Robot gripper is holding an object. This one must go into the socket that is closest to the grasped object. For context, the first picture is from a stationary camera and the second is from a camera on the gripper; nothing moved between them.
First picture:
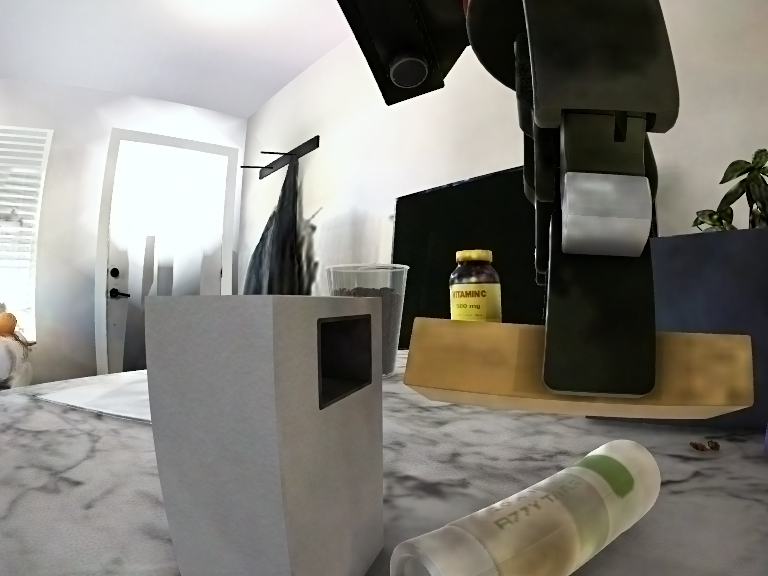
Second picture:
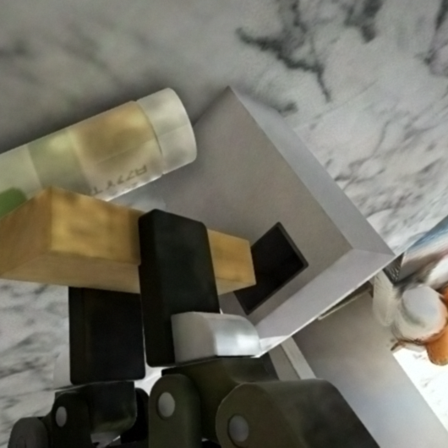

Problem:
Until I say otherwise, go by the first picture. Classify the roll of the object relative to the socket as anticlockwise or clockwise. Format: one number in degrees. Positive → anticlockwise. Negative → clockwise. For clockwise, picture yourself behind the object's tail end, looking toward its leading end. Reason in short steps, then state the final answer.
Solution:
Across its leading end, its midline runs from (417, 393) to (427, 333)
Matched to the socket, that would run from (420, 392) to (424, 331)
So it's rolled about 21° clockwise
Answer: -21

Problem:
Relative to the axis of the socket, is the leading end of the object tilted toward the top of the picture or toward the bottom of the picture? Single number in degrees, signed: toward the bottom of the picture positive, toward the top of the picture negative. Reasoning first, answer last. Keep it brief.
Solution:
Leading end at (422, 362)
50 mm back along its center line: (636, 379)
If it were straight, that would be at (634, 362)
The difference has a component of 16.2 px toward the bottom of the picture
At about 4.47 px/mm, that's 16.2 / 4.47 = 3.6 mm
Its tail end leans asin(3.6 / 50) = 4° that way, so its leading end points toward the top of the picture
Answer: -4

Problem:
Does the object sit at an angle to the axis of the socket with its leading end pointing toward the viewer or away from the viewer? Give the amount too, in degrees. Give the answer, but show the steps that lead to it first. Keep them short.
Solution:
If it were straight, the object would be seen about 77° from end-on
It's seen about 75° from end-on
Its tail end leans 77 - 75 = 2° toward the viewer, so its leading end points away from the viewer
Answer: 2° away

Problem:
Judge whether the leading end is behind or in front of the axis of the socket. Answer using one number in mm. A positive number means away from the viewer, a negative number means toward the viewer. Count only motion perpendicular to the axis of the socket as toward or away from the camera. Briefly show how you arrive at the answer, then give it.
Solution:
The first picture: leading end at (422, 362), socket at (348, 356)
The second picture: leading end at (222, 271), socket at (262, 269)
Let g be the gap along the axis, d the offset away from the first picture's camera, and s the offset downward in the first picture
s ≈ 0.8 mm
In the first picture it looks 17.4 mm out along the axis: 0.91 g + 0.41 d = 17.4
In the second picture it looks 1.8 mm across the axis (down is positive): 0.51 d - 0.86 s = 1.8
Solving: g = 16.9 mm, d = 4.9 mm
Answer: 4.9

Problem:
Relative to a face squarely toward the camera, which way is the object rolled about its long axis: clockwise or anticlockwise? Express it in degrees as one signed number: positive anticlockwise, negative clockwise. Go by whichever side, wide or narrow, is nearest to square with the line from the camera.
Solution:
-11
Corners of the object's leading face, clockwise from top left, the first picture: (413, 315), (437, 346), (428, 400), (401, 384)
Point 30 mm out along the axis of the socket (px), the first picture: (476, 360)
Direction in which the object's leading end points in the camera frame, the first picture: [-0.93, -0.05, 0.37]
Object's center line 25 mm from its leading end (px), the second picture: (170, 261)
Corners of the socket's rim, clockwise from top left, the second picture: (226, 272), (277, 225), (304, 265), (248, 311)
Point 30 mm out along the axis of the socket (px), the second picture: (208, 265)
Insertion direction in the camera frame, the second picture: [0.70, 0.14, 0.70]
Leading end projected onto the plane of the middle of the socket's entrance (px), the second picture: (251, 273)
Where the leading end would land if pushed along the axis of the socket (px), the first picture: (356, 359)

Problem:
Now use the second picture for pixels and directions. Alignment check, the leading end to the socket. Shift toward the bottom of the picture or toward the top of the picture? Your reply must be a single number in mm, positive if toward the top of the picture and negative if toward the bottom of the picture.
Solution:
1.7
